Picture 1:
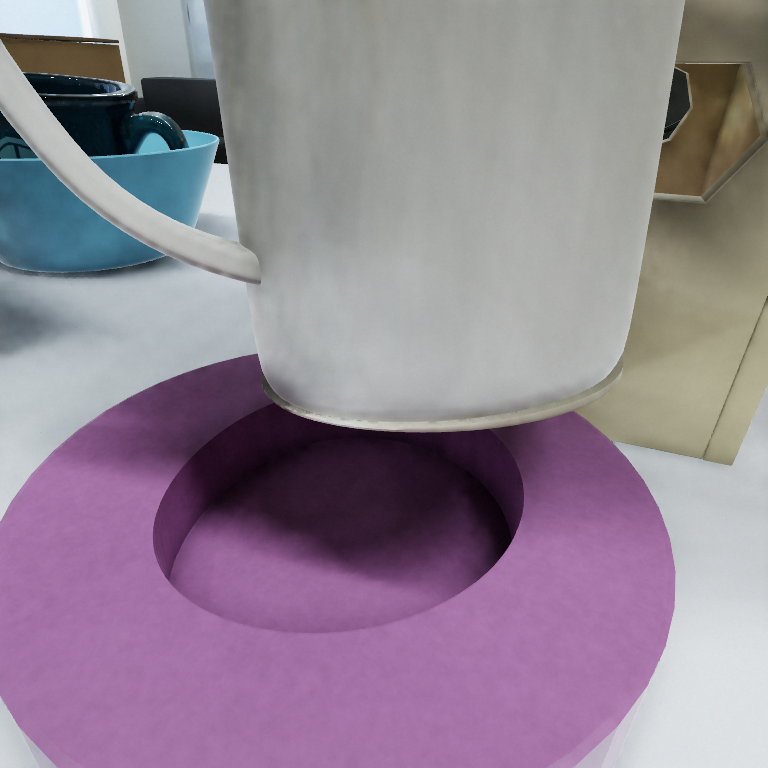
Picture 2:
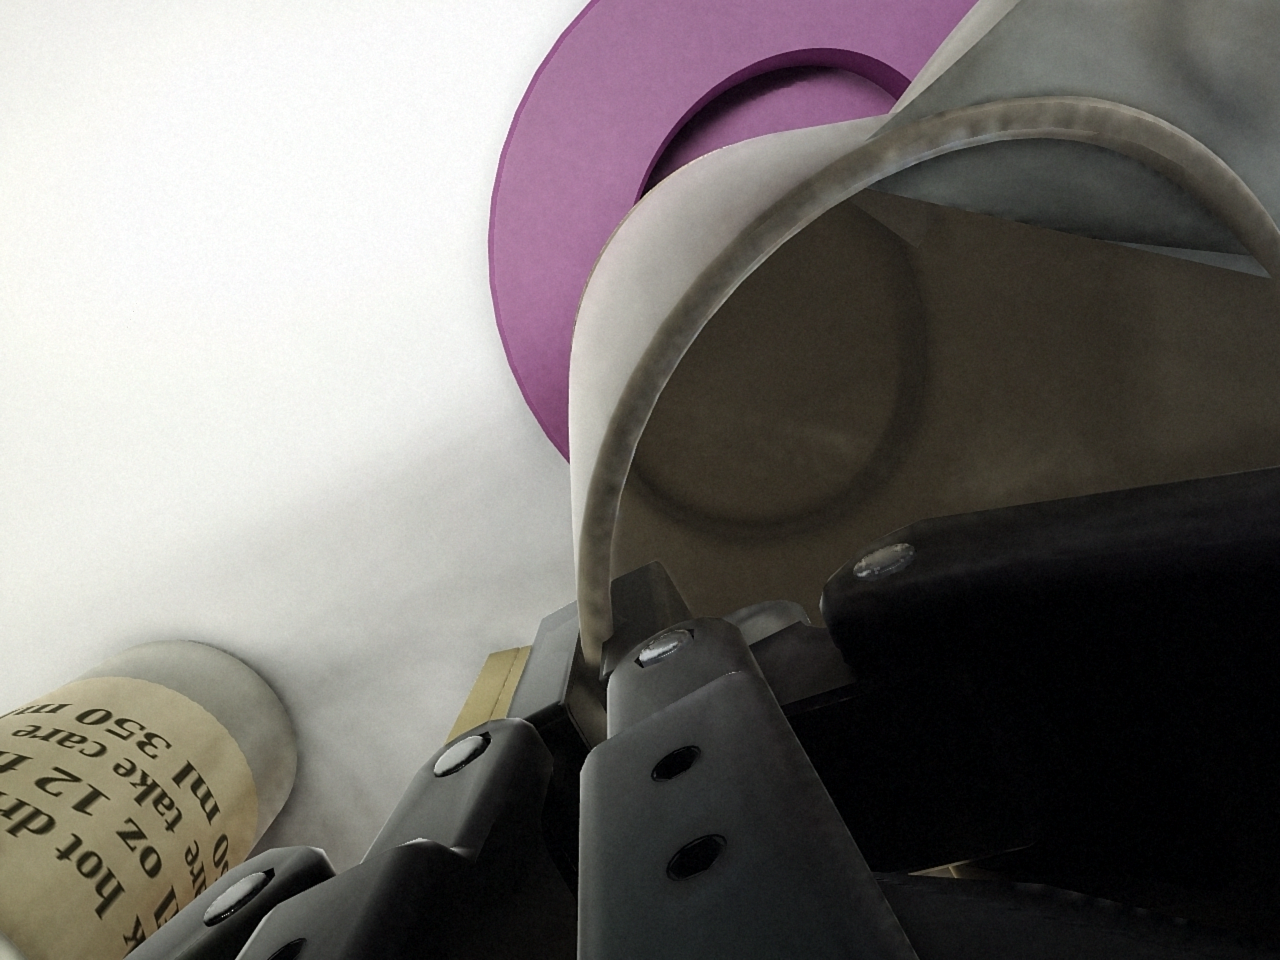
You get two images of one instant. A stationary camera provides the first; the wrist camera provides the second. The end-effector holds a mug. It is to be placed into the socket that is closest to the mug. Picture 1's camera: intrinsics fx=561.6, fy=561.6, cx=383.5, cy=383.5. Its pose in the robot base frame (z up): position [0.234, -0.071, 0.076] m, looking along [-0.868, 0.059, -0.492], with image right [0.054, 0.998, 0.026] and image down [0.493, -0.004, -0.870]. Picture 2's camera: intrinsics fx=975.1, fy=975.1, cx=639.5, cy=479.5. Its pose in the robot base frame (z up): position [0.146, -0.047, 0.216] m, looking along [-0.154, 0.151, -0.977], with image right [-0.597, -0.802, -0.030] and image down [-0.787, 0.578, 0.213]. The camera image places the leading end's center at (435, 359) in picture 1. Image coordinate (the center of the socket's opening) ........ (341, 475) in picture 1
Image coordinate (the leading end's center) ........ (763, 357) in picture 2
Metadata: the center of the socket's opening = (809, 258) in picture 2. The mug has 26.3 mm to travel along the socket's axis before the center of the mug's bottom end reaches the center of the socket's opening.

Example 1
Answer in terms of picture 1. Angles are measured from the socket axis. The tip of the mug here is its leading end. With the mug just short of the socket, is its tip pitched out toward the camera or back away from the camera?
Out toward the camera

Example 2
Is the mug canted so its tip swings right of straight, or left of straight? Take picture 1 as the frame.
Right

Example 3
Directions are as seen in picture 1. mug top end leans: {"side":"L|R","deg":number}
{"side":"L","deg":3.1}

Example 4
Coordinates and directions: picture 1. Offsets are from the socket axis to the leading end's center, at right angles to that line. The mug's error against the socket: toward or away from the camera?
Away
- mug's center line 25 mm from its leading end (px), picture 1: (436, 247)
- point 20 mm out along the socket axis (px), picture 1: (340, 403)
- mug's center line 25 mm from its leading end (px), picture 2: (795, 386)
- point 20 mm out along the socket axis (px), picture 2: (823, 257)
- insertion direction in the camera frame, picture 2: [0.03, -0.21, 0.98]
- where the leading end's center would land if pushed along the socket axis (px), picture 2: (753, 347)
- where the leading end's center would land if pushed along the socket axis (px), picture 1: (428, 453)

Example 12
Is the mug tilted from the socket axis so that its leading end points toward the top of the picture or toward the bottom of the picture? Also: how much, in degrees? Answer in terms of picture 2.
6.7 deg up

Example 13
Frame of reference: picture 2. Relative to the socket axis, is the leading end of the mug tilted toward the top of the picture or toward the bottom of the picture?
up
